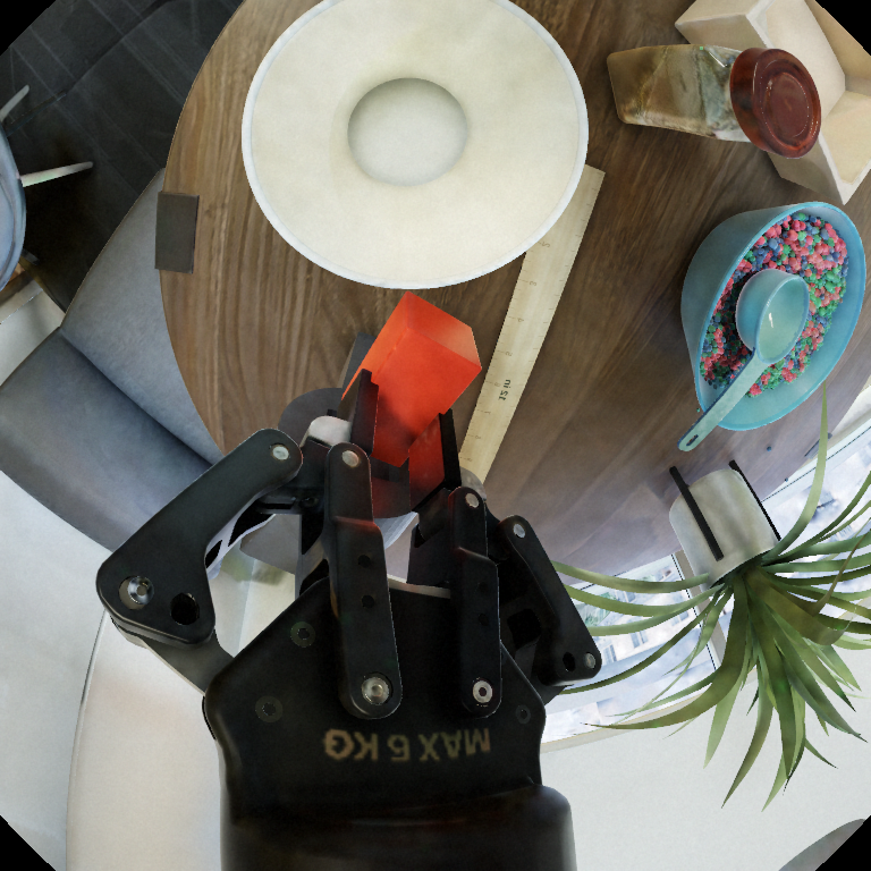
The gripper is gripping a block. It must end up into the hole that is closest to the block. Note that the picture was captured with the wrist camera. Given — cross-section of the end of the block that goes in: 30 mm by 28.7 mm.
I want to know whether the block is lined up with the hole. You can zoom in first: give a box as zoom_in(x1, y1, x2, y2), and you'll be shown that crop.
zoom_in(240, 220, 490, 470)
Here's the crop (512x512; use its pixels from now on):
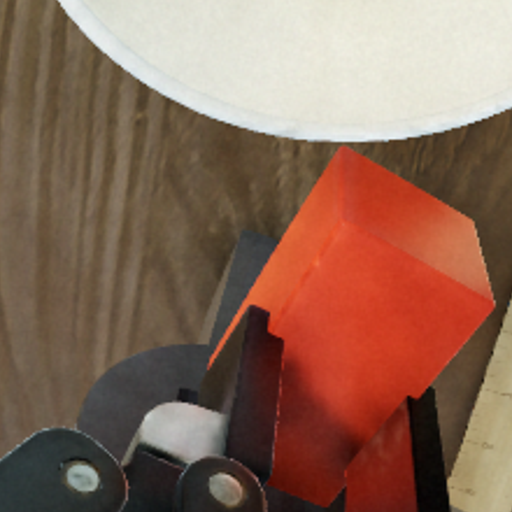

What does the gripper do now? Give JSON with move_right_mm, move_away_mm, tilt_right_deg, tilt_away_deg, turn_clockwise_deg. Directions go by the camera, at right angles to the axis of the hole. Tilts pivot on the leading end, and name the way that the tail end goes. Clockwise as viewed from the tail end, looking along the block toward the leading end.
{"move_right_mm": -0.4, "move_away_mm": -0.2, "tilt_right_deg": -8, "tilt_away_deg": -1, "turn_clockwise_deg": -2}

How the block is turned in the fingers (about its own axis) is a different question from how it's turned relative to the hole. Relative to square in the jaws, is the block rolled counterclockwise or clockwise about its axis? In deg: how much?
1° clockwise
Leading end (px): [265, 432]
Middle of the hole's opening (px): [248, 460]
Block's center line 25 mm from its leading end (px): [327, 350]
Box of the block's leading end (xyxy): [190, 359, 327, 510]
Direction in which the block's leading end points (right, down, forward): [-0.56, 0.61, 0.56]

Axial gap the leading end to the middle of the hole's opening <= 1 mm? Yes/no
No
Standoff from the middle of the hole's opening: 8.7 mm
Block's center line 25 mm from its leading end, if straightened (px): [312, 342]
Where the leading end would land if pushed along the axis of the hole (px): [250, 460]
